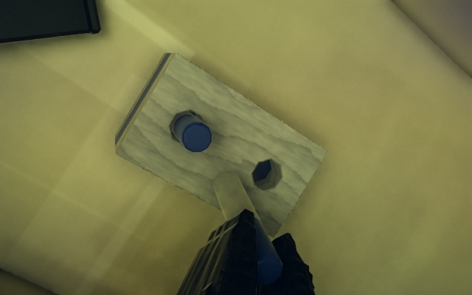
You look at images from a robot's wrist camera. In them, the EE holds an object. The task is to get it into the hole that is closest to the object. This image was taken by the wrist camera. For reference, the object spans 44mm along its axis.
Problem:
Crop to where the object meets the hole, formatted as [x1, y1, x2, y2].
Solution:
[190, 100, 360, 270]
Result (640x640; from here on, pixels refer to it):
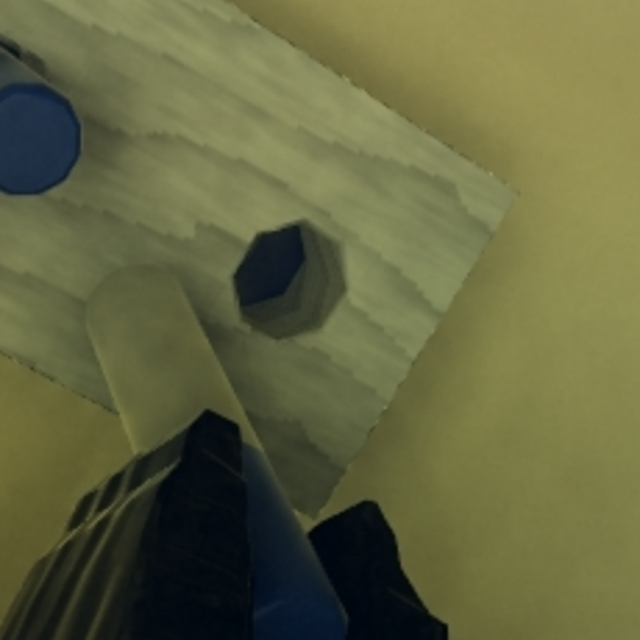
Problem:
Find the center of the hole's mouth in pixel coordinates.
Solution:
(291, 282)
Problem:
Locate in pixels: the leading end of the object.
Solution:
(134, 308)
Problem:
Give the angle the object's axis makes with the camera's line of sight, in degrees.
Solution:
32 deg
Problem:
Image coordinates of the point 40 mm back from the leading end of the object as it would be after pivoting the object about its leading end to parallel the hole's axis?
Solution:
(291, 484)
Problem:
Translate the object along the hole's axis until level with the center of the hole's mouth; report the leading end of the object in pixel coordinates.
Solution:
(126, 299)
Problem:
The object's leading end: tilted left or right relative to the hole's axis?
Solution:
Right
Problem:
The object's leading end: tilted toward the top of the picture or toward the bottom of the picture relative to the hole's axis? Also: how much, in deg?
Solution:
Up, 13 deg
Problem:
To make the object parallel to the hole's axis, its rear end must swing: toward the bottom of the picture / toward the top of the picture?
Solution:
Up
